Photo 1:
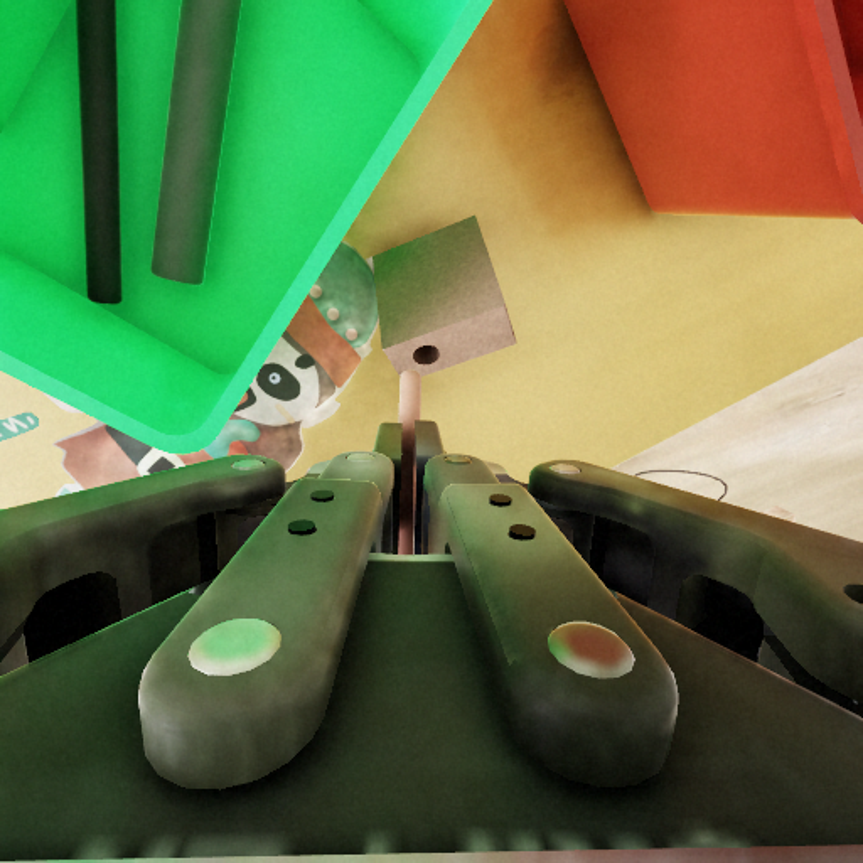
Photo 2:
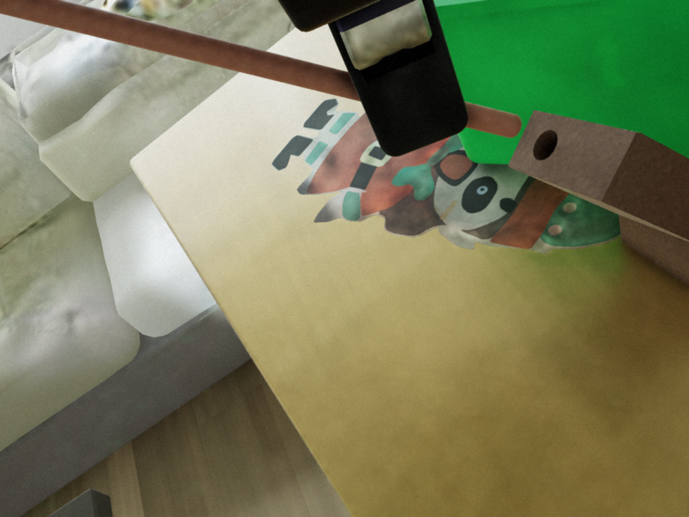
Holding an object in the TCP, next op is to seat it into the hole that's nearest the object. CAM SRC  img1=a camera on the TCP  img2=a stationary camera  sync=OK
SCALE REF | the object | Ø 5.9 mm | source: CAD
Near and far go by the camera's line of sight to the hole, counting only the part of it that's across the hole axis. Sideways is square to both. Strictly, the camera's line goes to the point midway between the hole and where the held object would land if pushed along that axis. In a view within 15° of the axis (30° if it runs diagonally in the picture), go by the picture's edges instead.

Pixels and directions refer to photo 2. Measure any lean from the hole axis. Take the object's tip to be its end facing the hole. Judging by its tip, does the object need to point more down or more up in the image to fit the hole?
down

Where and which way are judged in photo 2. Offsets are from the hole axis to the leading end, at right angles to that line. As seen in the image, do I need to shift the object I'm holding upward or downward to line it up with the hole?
downward

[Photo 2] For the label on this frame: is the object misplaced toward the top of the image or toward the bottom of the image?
Top

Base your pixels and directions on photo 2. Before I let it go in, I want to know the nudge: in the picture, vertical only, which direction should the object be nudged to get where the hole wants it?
Down

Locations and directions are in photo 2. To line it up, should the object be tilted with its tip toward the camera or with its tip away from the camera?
Tilt it 11° with its tip away from the camera.

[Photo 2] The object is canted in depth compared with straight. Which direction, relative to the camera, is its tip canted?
Toward the camera

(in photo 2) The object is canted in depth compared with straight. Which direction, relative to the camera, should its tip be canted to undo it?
Away from the camera

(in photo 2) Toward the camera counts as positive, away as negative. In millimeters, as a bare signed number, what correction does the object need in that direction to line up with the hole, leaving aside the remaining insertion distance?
5.0

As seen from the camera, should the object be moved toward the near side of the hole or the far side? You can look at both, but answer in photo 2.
near
